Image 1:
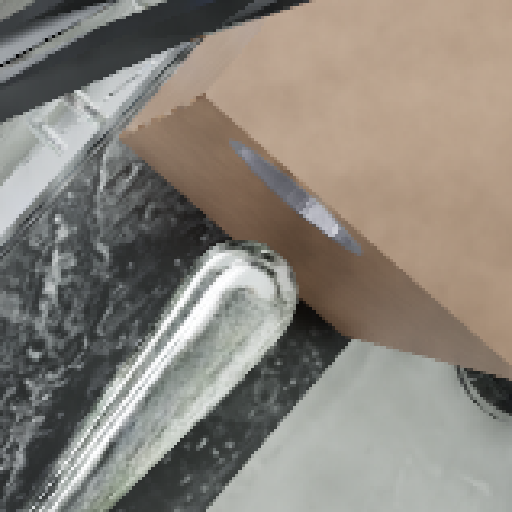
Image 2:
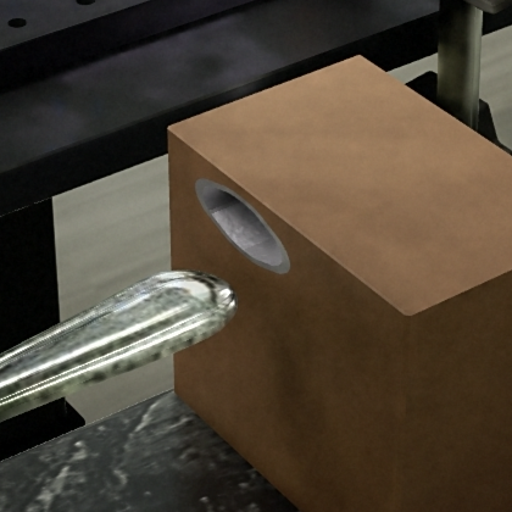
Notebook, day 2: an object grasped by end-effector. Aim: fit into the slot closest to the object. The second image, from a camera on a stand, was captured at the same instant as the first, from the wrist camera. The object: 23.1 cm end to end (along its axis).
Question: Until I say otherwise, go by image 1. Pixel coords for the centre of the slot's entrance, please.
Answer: (295, 197)
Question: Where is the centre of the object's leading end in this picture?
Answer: (278, 254)
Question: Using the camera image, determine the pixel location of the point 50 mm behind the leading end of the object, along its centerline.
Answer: (112, 447)
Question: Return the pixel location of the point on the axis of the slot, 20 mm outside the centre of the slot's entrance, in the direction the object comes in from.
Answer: (227, 276)
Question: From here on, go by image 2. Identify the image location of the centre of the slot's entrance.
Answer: (241, 225)
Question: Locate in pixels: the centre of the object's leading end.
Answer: (226, 285)
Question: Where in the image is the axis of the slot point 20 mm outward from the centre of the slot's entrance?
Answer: (159, 259)
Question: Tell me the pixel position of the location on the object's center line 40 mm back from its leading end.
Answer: (55, 362)
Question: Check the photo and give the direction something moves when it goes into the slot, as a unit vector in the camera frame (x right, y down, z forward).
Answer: [0.82, -0.32, 0.48]
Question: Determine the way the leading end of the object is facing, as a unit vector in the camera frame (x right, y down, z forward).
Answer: [0.82, -0.34, 0.47]
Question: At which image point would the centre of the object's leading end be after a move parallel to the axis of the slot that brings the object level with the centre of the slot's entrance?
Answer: (261, 270)
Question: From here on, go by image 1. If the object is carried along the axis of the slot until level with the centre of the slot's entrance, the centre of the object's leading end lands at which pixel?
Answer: (306, 221)
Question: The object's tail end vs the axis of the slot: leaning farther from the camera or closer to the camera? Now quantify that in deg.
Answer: Farther, 1 deg
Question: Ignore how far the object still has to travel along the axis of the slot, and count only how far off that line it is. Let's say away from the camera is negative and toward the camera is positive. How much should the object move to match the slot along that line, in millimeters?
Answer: +9 mm
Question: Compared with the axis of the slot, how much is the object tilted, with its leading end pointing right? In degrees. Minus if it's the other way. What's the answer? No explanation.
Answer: 0
